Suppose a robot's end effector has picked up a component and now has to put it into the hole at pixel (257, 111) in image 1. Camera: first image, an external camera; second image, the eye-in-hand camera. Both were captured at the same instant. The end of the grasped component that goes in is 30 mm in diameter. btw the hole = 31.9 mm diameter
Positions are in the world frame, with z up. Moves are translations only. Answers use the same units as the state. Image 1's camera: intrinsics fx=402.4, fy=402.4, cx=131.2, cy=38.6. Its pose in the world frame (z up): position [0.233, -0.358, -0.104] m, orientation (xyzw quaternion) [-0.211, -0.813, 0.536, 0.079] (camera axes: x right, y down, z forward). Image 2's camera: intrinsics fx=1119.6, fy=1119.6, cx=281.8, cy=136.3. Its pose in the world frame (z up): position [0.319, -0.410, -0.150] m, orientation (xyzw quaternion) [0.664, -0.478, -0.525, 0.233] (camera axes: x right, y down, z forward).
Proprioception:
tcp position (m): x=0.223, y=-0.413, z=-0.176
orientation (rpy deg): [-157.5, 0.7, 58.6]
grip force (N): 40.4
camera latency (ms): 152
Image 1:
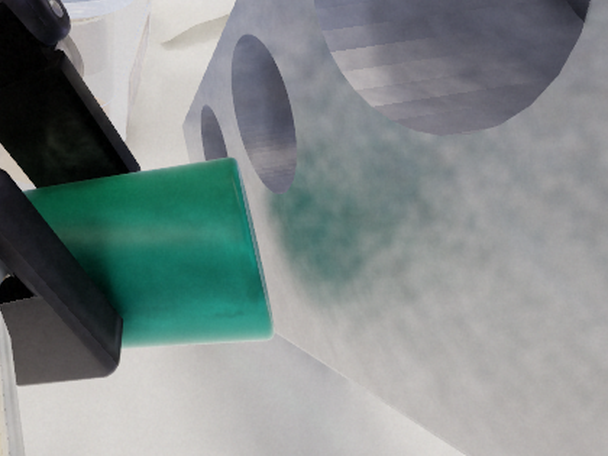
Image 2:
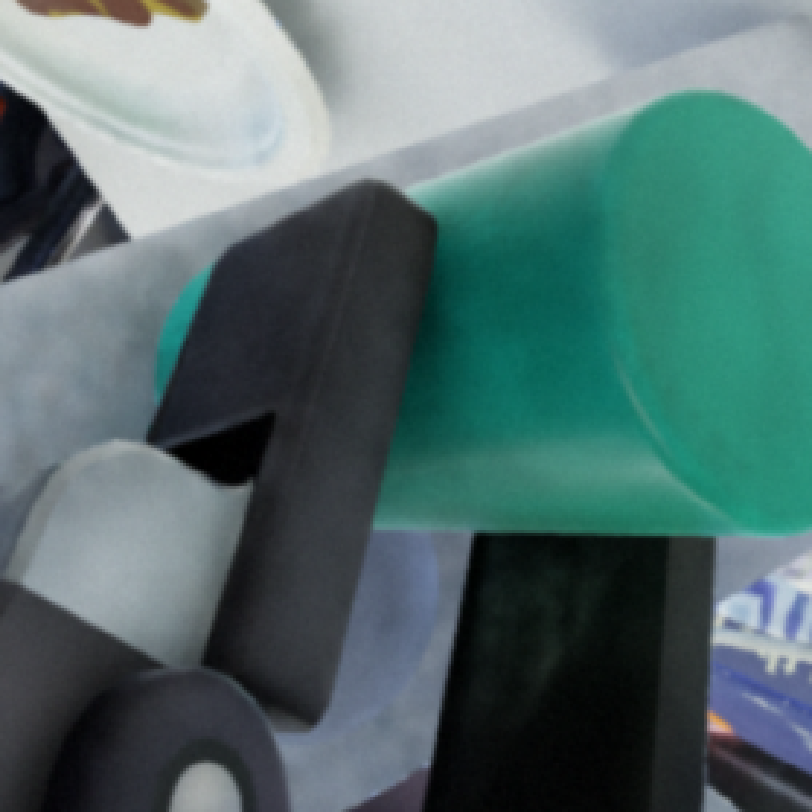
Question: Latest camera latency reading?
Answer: 152 ms
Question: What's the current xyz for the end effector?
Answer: x=0.223, y=-0.413, z=-0.176
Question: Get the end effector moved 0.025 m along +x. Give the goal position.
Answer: x=0.248, y=-0.413, z=-0.176
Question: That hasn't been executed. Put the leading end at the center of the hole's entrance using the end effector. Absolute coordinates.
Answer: x=0.212, y=-0.426, z=-0.160
